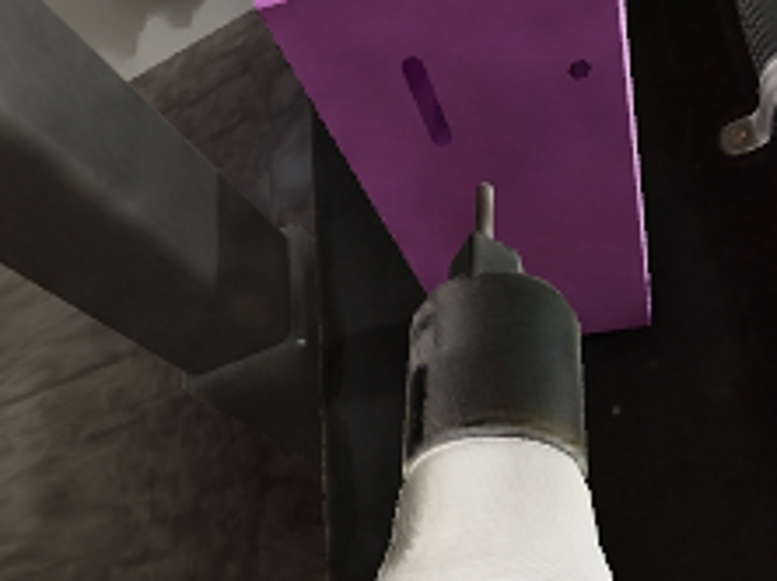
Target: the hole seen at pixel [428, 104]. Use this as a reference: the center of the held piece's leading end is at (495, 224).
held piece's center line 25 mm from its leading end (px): (495, 315)
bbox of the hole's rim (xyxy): [402, 56, 451, 146]
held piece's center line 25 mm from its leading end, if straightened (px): (494, 326)
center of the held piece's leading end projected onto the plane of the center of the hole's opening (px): (496, 125)
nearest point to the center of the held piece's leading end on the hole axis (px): (424, 206)
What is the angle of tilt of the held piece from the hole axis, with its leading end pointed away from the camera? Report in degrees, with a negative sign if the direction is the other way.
+8.4
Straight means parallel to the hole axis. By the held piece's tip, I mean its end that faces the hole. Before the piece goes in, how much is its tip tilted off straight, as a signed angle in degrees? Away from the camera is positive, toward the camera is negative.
+8.4°
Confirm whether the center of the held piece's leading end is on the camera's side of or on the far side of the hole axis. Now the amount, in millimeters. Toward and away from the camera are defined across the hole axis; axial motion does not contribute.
4.9 mm to the far side
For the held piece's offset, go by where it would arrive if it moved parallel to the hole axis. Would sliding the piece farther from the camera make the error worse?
Yes
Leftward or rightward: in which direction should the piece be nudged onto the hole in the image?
Leftward
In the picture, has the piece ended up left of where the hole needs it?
No
